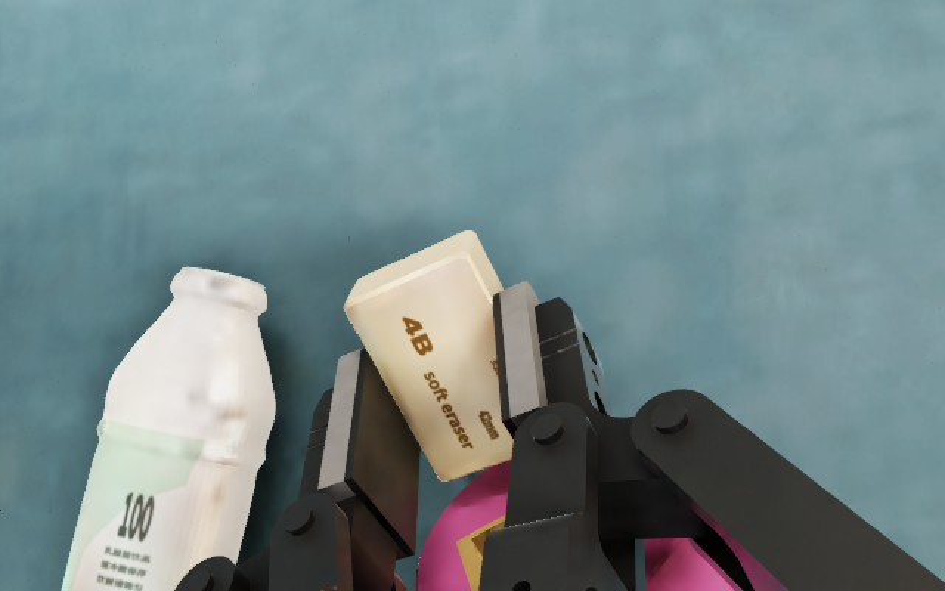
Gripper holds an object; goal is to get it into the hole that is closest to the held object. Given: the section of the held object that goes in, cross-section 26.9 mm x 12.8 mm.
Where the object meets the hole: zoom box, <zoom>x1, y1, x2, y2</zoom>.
<zoom>190, 21, 760, 591</zoom>
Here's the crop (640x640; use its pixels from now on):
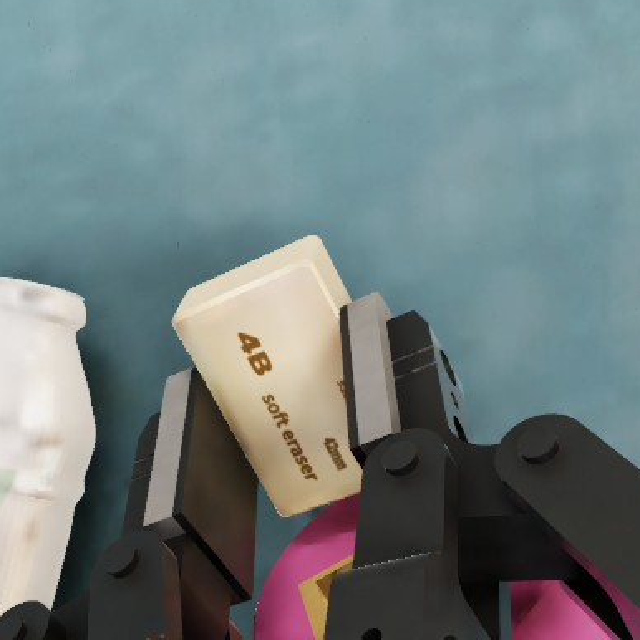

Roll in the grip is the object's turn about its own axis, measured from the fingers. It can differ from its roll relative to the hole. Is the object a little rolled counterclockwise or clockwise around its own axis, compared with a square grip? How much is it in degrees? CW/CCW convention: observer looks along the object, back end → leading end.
0°

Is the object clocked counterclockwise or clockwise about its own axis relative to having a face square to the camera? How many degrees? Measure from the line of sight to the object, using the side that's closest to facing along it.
Clockwise, 18°

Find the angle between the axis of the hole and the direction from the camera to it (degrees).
53°

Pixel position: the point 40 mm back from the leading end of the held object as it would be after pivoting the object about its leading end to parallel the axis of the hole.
(249, 303)

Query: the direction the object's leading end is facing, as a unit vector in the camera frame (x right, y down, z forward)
[0.44, 0.84, 0.31]

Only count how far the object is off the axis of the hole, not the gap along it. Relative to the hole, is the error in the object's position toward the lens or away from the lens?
Away from the lens

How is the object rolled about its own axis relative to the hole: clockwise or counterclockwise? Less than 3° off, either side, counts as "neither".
Clockwise

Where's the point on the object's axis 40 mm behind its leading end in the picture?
(250, 294)

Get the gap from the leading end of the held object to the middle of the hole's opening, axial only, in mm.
6.2 mm

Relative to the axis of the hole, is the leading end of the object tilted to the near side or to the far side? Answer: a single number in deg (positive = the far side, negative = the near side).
-5

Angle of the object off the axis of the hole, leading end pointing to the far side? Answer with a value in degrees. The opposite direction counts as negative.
-5

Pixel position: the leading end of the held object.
(352, 481)

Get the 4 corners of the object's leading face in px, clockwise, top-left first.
(291, 486), (419, 437), (419, 474), (283, 525)

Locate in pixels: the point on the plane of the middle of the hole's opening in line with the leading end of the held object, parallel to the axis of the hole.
(367, 506)

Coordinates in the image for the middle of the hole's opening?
(399, 564)
